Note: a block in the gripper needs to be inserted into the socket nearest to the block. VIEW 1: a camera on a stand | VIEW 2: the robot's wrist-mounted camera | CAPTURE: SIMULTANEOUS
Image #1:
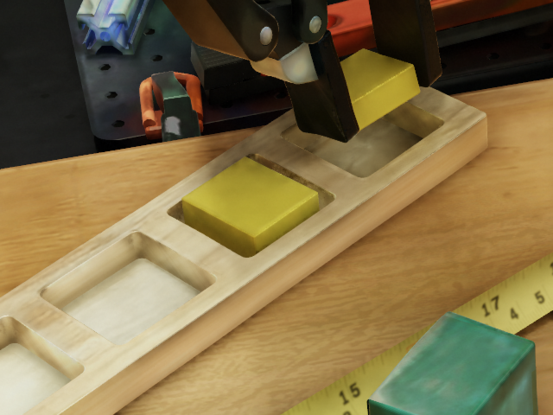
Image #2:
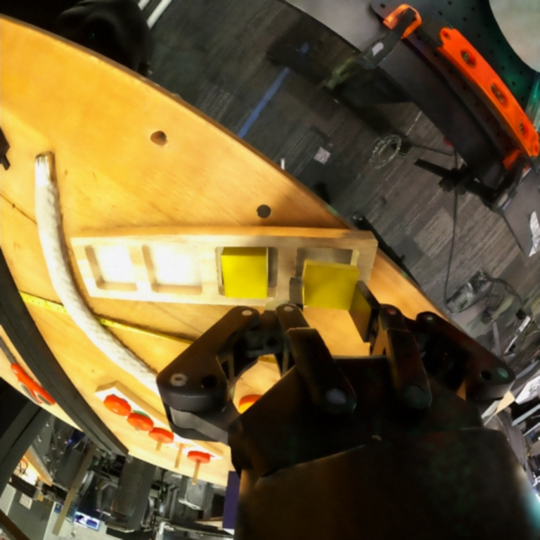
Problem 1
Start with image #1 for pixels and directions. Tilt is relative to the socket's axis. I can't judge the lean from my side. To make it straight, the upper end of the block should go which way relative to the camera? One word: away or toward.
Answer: toward

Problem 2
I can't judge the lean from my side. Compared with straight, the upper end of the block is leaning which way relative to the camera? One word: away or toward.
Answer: away

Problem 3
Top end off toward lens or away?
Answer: away

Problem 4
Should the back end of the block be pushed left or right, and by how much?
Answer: Right, 9°

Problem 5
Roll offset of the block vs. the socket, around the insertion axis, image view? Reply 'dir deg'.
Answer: cw 5

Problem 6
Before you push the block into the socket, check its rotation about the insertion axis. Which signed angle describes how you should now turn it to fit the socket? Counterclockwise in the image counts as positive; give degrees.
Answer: +5°

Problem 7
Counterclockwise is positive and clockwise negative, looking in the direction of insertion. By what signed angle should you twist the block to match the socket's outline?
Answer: +5°

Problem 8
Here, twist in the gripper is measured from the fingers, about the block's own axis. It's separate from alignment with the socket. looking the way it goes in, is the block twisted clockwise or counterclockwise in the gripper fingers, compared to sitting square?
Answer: clockwise
